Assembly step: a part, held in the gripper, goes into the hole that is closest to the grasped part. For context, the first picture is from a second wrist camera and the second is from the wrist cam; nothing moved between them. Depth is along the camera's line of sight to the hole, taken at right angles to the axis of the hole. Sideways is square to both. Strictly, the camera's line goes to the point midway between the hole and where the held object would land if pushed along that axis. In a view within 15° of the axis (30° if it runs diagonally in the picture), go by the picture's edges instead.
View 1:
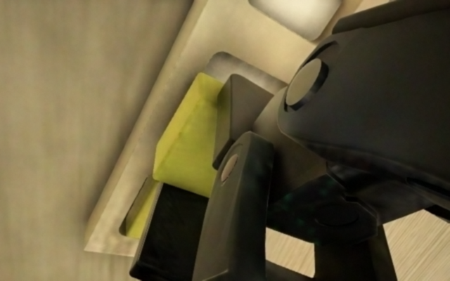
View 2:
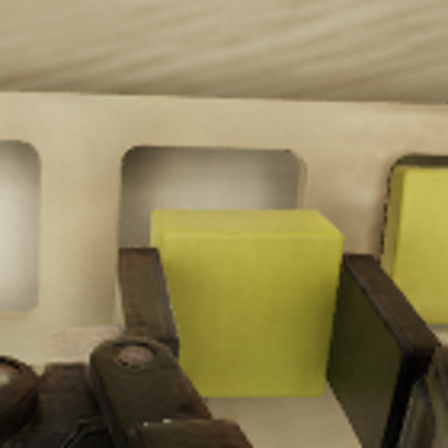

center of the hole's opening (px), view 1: (235, 113)
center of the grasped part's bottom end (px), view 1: (218, 128)
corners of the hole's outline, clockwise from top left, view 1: (216, 47), (300, 90), (249, 164), (167, 137)
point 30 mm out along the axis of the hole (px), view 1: (265, 164)
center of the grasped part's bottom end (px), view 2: (228, 287)
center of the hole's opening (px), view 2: (208, 241)
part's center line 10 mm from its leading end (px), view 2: (239, 305)
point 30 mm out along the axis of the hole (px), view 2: (217, 267)
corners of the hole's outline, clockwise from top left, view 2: (120, 143), (309, 150), (292, 334), (113, 326)
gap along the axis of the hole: 8.9 mm
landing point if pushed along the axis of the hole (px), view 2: (225, 279)
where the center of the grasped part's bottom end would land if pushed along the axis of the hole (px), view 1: (212, 115)

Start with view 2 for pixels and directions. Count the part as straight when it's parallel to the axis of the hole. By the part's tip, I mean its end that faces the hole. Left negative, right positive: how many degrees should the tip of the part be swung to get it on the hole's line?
7°

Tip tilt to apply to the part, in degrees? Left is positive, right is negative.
-7°

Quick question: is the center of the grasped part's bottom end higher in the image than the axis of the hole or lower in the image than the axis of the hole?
lower

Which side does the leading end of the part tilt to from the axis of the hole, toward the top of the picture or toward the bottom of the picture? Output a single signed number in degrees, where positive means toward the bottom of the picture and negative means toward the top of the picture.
-7

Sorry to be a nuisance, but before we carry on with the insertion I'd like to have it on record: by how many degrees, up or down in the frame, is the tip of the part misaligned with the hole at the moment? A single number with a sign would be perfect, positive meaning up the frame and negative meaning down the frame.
+7°

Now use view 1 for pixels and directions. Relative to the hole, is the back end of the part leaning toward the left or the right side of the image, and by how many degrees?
Toward the left side, 10 degrees
